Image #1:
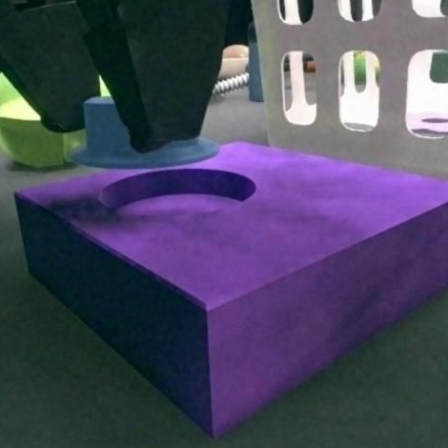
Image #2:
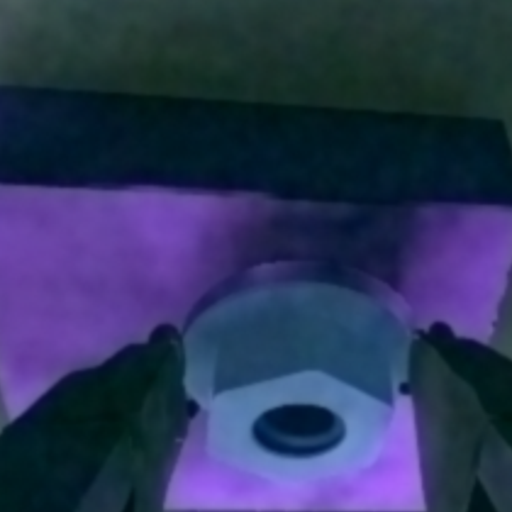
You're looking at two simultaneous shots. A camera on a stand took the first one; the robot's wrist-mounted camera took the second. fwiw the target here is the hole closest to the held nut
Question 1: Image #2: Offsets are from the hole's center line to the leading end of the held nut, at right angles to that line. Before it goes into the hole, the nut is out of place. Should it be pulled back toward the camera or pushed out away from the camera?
Pushed out
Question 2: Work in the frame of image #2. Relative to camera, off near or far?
Near
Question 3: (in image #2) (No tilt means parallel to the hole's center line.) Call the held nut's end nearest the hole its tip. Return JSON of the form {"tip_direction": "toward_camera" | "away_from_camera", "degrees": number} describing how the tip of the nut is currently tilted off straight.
{"tip_direction": "toward_camera", "degrees": 2}
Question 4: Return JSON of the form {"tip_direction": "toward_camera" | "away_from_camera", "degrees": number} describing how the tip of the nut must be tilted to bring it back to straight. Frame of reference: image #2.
{"tip_direction": "away_from_camera", "degrees": 2}
